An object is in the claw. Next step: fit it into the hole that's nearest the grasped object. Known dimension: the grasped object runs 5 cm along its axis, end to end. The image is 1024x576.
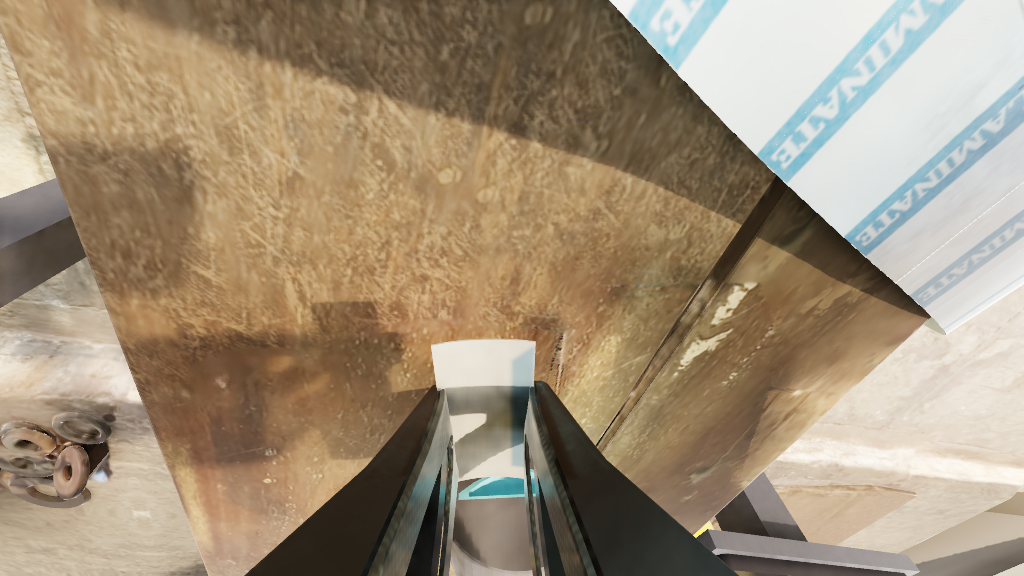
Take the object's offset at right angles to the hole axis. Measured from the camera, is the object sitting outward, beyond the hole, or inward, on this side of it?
Inward

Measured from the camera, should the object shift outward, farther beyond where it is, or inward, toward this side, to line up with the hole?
Outward

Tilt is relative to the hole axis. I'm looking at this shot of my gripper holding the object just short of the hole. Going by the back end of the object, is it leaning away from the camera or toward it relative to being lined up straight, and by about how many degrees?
Away from the camera, 3°

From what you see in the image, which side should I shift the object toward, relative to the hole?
The right

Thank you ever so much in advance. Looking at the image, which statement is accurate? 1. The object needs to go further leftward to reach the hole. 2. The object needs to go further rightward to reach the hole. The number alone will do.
2

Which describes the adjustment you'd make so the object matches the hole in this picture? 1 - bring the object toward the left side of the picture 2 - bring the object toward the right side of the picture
2
